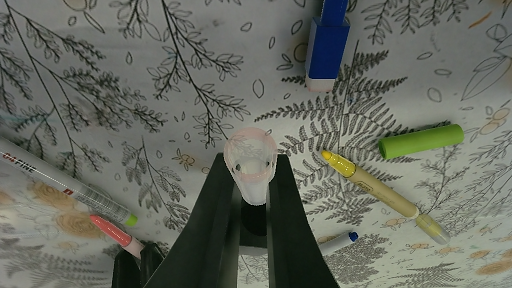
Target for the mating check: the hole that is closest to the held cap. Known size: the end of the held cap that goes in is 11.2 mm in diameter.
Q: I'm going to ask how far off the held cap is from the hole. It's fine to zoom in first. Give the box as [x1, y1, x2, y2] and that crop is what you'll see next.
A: [180, 110, 340, 270]
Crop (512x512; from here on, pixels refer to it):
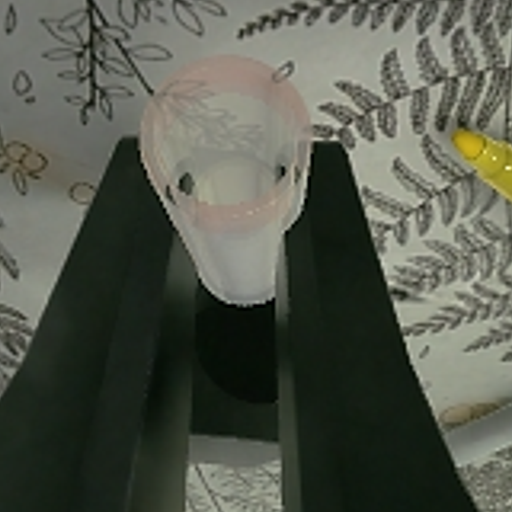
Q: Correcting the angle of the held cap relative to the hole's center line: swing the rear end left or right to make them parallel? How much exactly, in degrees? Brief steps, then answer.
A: Leading end at (245, 255)
30 mm back along its center line: (233, 179)
If it were straight, that would be at (312, 152)
The difference has a component of 78.3 px left
At about 12.53 px/mm, that's 78.3 / 12.53 = 6.2 mm
Its rear end leans asin(6.2 / 30) = 12° that way, so its leading end points right
So: 12° right
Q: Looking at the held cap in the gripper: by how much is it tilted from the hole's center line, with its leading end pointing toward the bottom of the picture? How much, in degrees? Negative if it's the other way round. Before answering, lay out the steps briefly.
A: Leading end at (245, 255)
30 mm back along its center line: (233, 179)
If it were straight, that would be at (312, 152)
The difference has a component of 29.2 px toward the bottom of the picture
At about 11.91 px/mm, that's 29.2 / 11.91 = 2.5 mm
Its rear end leans asin(2.5 / 30) = 5° that way, so its leading end points toward the top of the picture
So: -5
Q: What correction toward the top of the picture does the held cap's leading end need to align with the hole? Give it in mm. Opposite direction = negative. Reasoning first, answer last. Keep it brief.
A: Leading end at (245, 255), hole at (263, 329)
Gap along the axis ≈ 7.5 mm
Pushed straight in, it lands at (233, 272)
Its miss has a component of 55.6 px toward the top of the picture
Scale that way ≈ 8.59 px/mm
Offset = 55.6 / 8.59 = 6.5 mm
So: -6.5
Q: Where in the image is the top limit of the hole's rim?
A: (262, 259)
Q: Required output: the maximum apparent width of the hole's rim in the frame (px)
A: 147
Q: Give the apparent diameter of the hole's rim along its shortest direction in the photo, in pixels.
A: 139
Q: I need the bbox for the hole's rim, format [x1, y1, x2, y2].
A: [191, 259, 332, 404]
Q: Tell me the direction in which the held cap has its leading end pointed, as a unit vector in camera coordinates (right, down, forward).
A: [0.03, 0.35, 0.94]
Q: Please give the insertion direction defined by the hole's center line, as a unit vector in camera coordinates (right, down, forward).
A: [-0.18, 0.42, 0.89]
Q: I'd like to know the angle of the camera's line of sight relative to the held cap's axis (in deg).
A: 11
